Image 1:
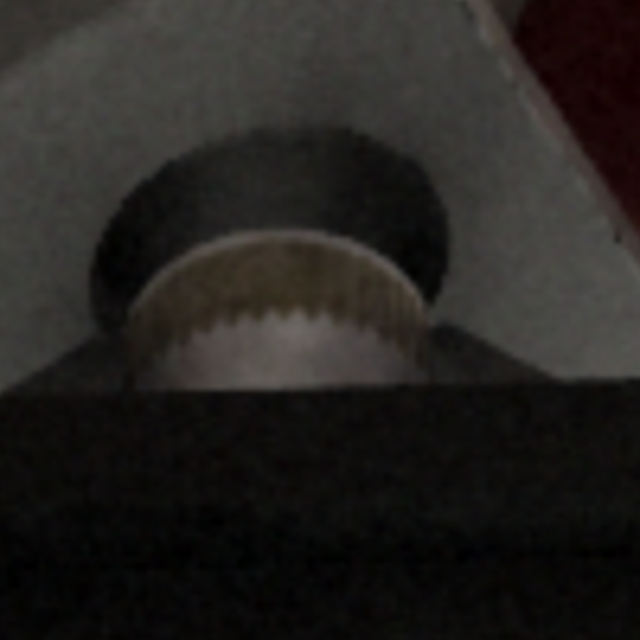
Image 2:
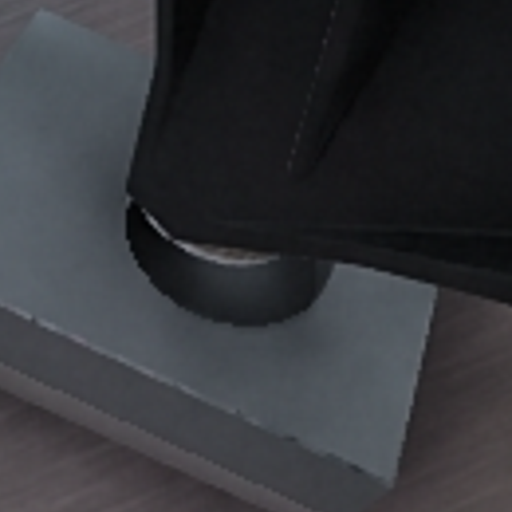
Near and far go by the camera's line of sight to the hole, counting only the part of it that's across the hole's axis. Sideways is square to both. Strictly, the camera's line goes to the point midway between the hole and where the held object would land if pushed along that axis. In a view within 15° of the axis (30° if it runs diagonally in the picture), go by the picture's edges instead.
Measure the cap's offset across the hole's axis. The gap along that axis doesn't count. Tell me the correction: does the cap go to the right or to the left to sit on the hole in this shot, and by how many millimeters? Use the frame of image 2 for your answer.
To the right, 5 millimeters
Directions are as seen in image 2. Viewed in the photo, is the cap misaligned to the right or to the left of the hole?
Left
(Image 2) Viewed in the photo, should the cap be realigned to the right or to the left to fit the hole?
Right
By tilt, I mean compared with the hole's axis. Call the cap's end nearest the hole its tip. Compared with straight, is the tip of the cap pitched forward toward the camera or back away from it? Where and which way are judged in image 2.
The tip is pitched forward toward the camera.
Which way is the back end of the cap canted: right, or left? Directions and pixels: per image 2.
It's canted right.
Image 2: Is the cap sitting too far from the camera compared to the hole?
Yes
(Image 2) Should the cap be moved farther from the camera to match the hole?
No
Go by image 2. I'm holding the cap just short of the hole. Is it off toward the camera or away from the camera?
It's off away from the camera.
